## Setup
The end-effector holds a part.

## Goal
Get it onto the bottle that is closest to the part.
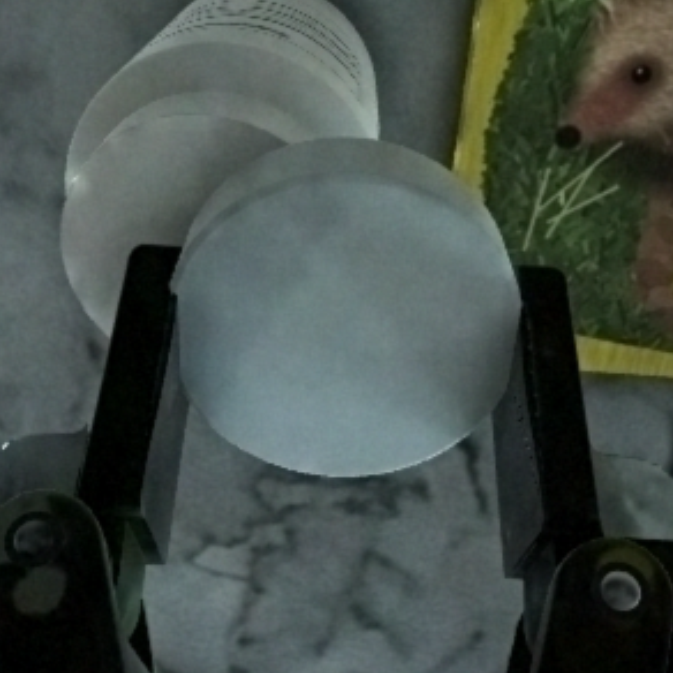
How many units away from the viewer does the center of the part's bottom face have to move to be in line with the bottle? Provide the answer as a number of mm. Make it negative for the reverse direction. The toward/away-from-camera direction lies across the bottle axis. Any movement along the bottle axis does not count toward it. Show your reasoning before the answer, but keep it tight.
Leading end at (345, 294), bottle at (207, 257)
Gap along the axis ≈ 1.4 mm
Pushed straight on, it lands at (345, 290)
Its miss has a component of 6.0 px away from the viewer
Scale that way ≈ 6.26 px/mm
Offset = 6.0 / 6.26 = 1.0 mm
Answer: -1.0

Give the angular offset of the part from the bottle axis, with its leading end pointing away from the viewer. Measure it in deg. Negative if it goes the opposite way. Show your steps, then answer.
If it were straight, the part would be seen about 27° from end-on
It's seen about 30° from end-on
Its tail end leans 30 - 27 = 3° away from the viewer, so its leading end points toward the viewer
Answer: -3

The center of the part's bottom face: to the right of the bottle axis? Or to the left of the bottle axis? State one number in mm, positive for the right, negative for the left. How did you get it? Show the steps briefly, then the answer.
Leading end at (345, 294), bottle at (207, 257)
Gap along the axis ≈ 1.4 mm
Pushed straight on, it lands at (345, 290)
Its miss has a component of 141.8 px to the right
Scale that way ≈ 7.03 px/mm
Offset = 141.8 / 7.03 = 20.2 mm
Answer: 20.2

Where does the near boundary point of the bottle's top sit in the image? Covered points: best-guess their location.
(227, 116)

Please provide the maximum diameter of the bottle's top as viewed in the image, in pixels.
295

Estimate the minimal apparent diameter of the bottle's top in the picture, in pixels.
256

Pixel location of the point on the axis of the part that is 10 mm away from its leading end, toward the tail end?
(344, 331)

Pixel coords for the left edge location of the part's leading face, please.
(180, 264)

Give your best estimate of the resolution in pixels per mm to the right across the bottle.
7.2

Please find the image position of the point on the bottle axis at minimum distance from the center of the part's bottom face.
(205, 261)
